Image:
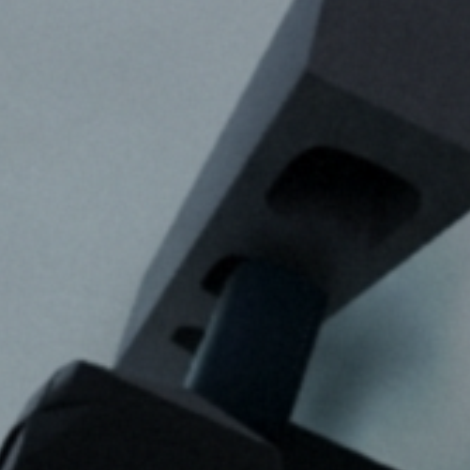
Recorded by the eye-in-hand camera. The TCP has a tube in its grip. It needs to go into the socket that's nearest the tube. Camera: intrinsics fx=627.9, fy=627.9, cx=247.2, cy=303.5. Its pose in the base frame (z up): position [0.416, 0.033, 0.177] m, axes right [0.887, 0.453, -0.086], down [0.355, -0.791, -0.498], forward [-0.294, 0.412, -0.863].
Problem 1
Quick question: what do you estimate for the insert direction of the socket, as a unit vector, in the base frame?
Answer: [-0.26, 0.97, 0.00]
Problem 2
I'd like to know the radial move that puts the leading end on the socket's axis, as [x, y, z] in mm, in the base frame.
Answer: [-5.7, -1.5, -7.2]
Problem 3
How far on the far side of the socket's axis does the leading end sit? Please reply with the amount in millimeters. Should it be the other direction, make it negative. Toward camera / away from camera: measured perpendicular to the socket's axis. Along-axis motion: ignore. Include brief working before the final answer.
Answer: Leading end at (279, 287), socket at (258, 288)
Gap along the axis ≈ 3.2 mm
Pushed straight in, it lands at (282, 275)
Its miss has a component of 18.1 px closer to the camera
Scale that way ≈ 2.21 px/mm
Offset = 18.1 / 2.21 = 8.2 mm
Answer: -8.2
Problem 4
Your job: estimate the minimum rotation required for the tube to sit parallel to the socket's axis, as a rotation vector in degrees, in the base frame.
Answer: [-2, 0, 7]
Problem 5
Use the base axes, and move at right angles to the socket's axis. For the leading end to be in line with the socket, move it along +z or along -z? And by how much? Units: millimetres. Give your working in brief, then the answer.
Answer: Move right ≈ -4.6 mm, along [0.95, 0.25, -0.17]
Move farther from the camera ≈ 8.2 mm, along [-0.17, -0.04, -0.99]
z: -4.6 × -0.17 + 8.2 × -0.99 = -7.3 mm
Answer: -z, 7.3 mm
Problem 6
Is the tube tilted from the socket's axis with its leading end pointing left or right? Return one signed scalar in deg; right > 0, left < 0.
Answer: +7
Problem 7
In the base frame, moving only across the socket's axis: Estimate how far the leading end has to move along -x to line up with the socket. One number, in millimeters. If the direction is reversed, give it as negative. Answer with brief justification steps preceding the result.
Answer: Move right ≈ -4.6 mm, along [0.95, 0.25, -0.17]
Move farther from the camera ≈ 8.2 mm, along [-0.17, -0.04, -0.99]
x: -4.6 × 0.95 + 8.2 × -0.17 = -5.8 mm
Answer: +5.8
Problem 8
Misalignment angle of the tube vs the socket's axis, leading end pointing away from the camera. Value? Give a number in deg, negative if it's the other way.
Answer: -3
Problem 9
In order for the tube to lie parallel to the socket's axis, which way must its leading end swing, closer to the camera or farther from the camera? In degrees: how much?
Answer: Farther, 3°
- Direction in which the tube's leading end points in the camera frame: [0.33, -0.84, 0.42]
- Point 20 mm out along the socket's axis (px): (240, 364)
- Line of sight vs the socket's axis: 60°
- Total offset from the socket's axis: 9.3 mm
